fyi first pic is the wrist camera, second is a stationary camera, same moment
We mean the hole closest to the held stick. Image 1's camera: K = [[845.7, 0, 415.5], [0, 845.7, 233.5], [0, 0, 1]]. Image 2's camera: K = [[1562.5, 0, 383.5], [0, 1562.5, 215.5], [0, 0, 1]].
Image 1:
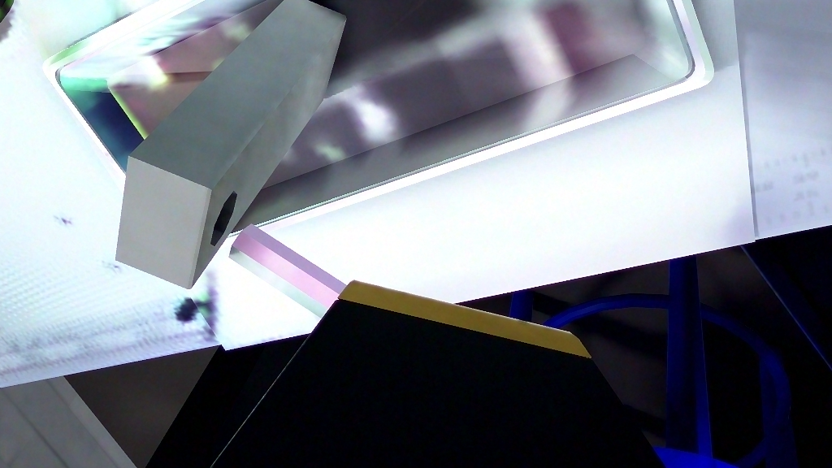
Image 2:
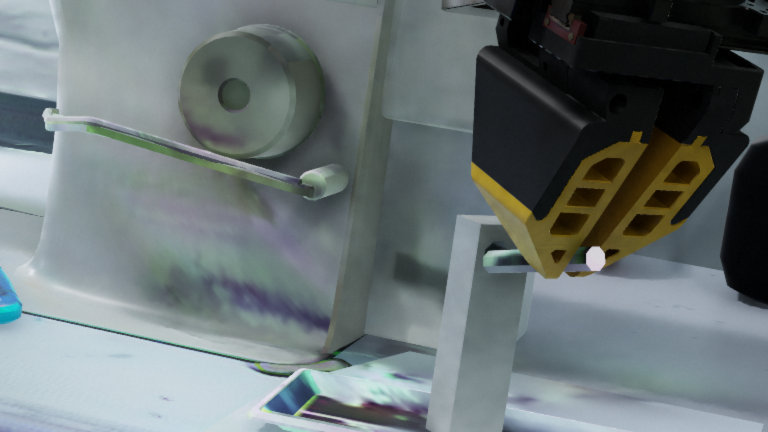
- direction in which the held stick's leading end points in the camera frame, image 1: [-0.84, -0.52, 0.18]
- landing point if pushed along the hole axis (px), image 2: (485, 259)
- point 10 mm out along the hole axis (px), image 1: (276, 239)
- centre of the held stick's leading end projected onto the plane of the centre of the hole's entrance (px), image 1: (222, 233)
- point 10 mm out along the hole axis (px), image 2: (514, 263)
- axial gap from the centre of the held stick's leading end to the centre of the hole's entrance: 4.0 mm
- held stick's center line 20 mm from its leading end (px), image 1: (331, 300)
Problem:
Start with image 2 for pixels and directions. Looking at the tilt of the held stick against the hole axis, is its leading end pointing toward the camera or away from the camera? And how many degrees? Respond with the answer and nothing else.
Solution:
away, 5°
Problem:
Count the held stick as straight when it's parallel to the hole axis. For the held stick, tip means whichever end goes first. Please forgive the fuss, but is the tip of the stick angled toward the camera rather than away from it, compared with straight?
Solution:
No
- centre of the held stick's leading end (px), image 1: (242, 242)
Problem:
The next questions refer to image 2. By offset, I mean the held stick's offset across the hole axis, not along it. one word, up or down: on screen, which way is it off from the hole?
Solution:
down
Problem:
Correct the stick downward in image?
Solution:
No
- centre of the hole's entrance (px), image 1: (224, 218)
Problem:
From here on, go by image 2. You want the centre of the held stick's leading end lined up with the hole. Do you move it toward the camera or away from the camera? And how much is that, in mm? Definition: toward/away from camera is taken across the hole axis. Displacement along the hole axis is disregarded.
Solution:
away, 4.0 mm
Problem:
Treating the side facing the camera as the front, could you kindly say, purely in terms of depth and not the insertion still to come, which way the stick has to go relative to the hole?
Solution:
Toward the back
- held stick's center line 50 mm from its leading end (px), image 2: (586, 259)
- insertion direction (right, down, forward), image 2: [-0.52, -0.21, 0.83]
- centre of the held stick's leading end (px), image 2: (492, 261)
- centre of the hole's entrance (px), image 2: (496, 256)
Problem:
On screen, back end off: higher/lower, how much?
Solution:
Higher, 14°
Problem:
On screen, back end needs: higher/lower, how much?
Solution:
Lower, 14°
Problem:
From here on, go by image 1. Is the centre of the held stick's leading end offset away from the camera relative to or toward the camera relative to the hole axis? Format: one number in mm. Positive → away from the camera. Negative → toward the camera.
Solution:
3.8
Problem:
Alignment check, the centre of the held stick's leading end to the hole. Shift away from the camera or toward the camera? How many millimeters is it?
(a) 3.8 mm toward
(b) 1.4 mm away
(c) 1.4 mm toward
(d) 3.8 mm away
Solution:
a
